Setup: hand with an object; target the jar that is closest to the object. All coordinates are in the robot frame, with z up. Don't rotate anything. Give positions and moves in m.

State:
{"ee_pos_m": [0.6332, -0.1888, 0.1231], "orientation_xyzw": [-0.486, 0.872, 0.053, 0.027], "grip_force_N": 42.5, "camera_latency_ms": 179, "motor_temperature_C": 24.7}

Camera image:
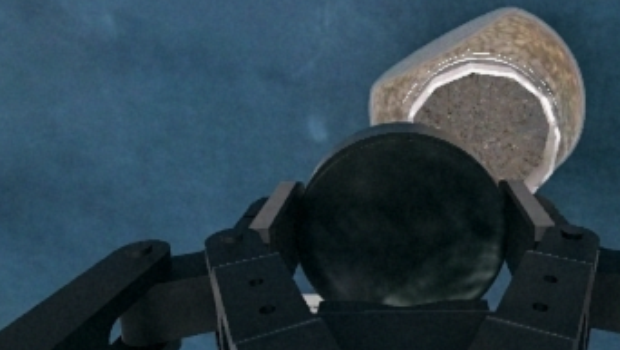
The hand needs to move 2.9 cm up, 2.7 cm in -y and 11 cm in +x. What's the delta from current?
[0.1100, -0.0270, 0.0290]
